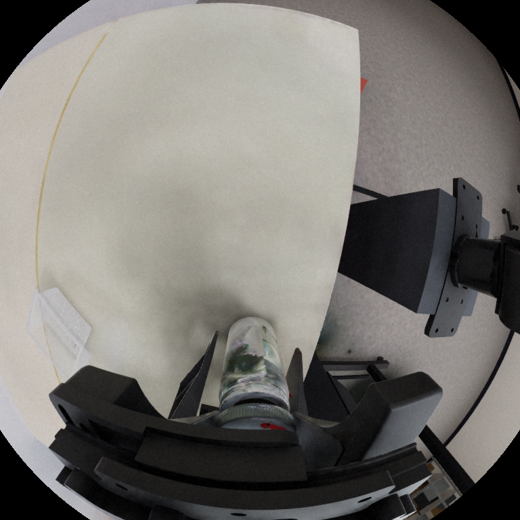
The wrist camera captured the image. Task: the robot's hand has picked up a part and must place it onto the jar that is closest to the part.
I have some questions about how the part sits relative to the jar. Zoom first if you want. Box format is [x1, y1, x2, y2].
[180, 350, 320, 490]
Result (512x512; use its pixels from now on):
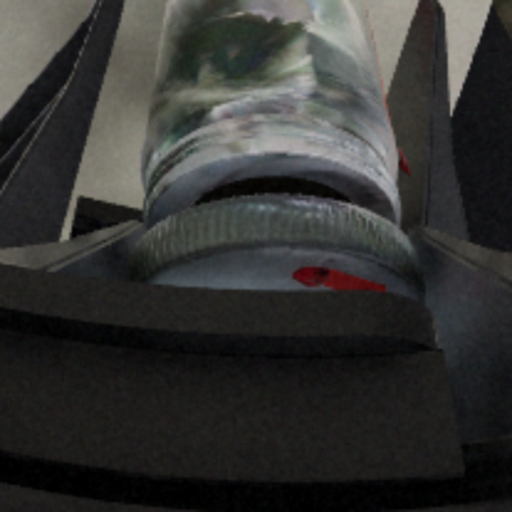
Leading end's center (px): (273, 279)
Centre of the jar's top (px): (272, 236)
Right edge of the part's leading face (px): (418, 268)
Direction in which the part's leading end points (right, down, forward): [-0.05, -0.18, 0.98]
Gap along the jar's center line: 3.0 mm
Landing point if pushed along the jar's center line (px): (272, 267)
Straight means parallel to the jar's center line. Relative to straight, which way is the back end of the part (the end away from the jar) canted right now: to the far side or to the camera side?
Far side
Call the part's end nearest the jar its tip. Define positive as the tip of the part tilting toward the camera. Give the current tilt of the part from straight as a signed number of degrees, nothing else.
2
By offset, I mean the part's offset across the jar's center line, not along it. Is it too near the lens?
No
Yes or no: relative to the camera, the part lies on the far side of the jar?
Yes
